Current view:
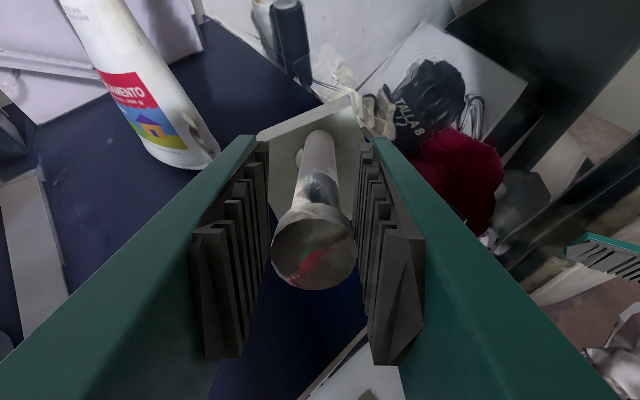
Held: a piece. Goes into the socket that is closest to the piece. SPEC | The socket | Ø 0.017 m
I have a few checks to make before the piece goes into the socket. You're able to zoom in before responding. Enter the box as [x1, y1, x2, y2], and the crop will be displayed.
[270, 80, 400, 210]
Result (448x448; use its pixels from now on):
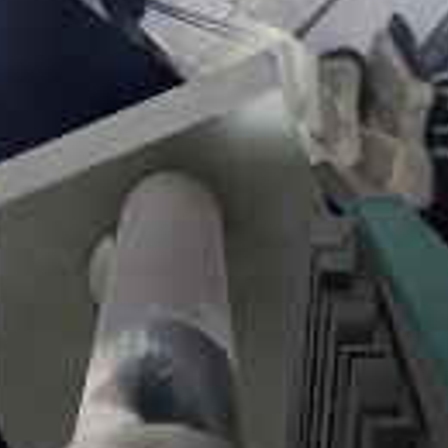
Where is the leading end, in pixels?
(171, 220)
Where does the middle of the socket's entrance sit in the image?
(139, 276)
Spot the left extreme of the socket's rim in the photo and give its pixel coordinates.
(88, 269)
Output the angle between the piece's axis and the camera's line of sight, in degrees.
15°
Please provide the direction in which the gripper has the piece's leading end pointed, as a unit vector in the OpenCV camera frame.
[0.01, -0.43, 0.90]
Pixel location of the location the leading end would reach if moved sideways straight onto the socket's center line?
(139, 280)
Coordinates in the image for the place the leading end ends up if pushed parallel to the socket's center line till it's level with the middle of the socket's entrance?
(171, 217)
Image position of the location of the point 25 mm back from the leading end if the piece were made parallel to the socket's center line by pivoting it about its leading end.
(166, 263)
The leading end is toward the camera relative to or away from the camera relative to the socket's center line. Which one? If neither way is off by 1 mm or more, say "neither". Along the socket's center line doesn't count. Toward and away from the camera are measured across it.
Toward
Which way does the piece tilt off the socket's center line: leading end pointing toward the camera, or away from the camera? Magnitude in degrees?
Toward, 1°
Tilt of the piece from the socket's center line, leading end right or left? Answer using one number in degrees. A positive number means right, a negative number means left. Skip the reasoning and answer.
-1
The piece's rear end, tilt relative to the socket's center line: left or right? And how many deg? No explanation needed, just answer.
Right, 1°
